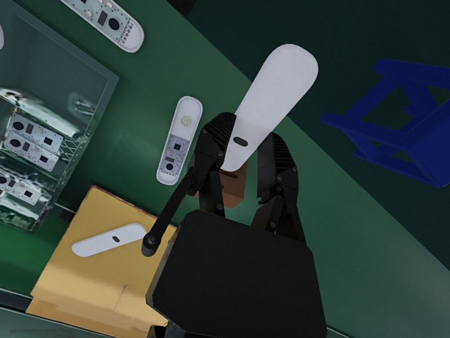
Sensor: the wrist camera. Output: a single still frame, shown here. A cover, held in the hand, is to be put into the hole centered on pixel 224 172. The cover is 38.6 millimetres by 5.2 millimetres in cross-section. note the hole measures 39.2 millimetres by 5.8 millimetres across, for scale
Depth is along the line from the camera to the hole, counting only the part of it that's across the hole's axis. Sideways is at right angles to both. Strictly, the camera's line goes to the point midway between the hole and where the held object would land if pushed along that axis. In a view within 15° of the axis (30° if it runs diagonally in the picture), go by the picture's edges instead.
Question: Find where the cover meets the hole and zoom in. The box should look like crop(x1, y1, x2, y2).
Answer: crop(170, 60, 290, 180)
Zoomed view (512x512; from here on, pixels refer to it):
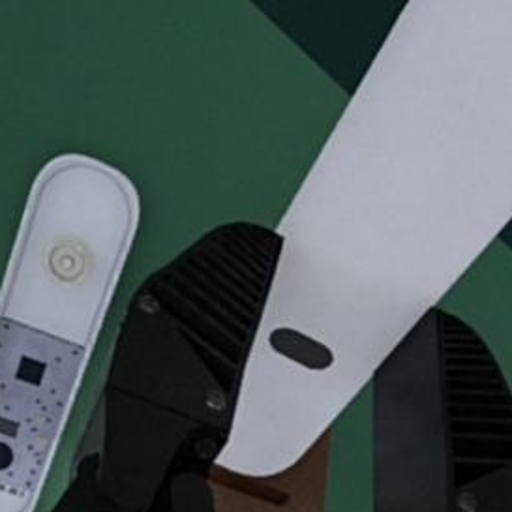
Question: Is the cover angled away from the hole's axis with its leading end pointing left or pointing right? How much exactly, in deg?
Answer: 0 deg
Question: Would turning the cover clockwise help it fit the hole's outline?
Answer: No.
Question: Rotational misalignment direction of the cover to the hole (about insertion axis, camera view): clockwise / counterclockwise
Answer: clockwise
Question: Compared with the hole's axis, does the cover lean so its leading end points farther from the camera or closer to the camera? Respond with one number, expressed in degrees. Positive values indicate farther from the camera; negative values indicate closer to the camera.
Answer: 0
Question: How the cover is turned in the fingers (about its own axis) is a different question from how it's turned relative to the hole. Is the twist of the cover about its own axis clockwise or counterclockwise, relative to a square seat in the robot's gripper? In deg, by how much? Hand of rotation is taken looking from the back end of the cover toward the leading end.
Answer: 6 deg clockwise
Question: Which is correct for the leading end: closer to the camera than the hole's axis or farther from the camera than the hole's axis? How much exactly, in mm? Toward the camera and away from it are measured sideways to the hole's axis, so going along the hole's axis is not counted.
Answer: 0.1 mm farther
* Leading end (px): (217, 460)
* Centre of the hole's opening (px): (232, 481)
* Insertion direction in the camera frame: [-0.37, 0.50, 0.78]
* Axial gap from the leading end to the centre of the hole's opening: 3.9 mm
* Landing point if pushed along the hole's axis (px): (212, 466)
